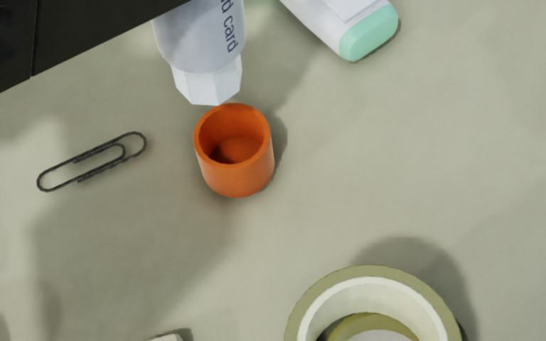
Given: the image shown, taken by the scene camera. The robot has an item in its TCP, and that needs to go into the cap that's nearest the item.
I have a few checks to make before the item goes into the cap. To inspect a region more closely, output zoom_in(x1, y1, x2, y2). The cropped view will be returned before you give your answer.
zoom_in(120, 0, 360, 240)
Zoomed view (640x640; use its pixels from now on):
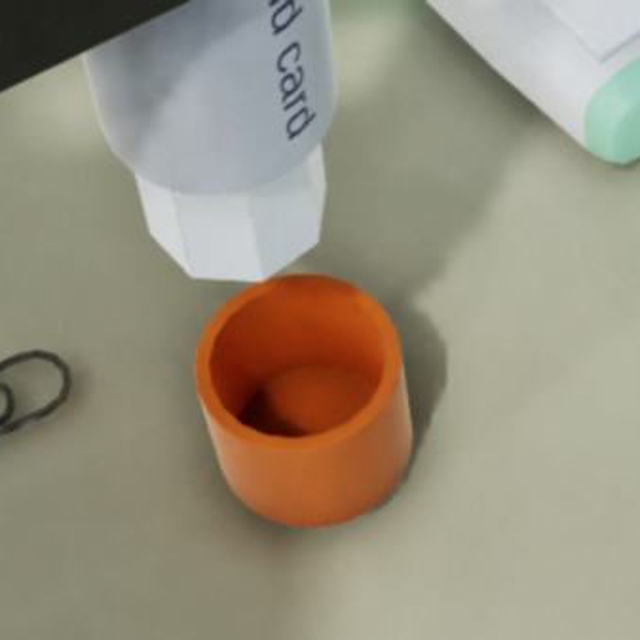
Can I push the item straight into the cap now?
Not yet. Move the item 2.2 mm to the right and 1.9 mm nearer to the camera. Then guide it straight in.
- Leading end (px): (238, 208)
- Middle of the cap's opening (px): (297, 360)
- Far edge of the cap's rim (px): (279, 287)
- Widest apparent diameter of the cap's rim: 178 px
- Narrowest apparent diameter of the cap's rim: 151 px
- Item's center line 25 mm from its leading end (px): (206, 35)
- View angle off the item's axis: 35°
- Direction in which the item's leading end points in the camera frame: [0.03, 0.47, 0.88]
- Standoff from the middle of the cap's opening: 25.4 mm
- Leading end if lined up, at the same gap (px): (265, 219)
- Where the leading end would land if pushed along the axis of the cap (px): (272, 349)
